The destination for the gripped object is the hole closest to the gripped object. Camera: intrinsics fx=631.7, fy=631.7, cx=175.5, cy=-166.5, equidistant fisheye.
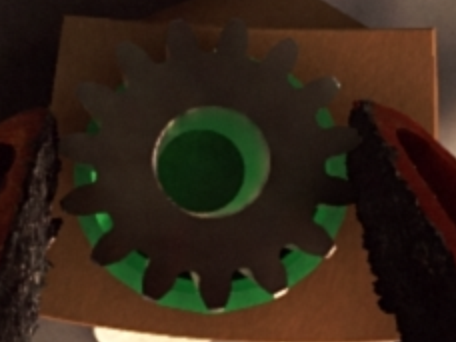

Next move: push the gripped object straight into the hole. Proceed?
No. Swing the gripped object's tail end 8° left, pivoting on its leading end. Shift the gripped object 0.0011 m right and 0.0020 m toward the bottom of the picture. Then slide it straight in.
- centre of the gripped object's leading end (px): (200, 171)
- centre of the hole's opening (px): (209, 182)
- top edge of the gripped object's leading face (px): (199, 55)
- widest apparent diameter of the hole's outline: 238 px
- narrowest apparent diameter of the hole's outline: 226 px
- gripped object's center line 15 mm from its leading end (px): (206, 166)
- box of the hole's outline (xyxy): [91, 69, 329, 296]
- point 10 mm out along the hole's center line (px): (206, 182)
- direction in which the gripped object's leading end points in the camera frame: [-0.02, 0.55, 0.83]
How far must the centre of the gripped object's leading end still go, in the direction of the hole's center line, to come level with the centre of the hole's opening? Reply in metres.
Unclear from nearly end-on: about 0.0000 to 0.0120 m. A look from the side would help.
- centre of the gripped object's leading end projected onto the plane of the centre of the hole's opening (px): (203, 172)
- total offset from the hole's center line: 0.0023 m
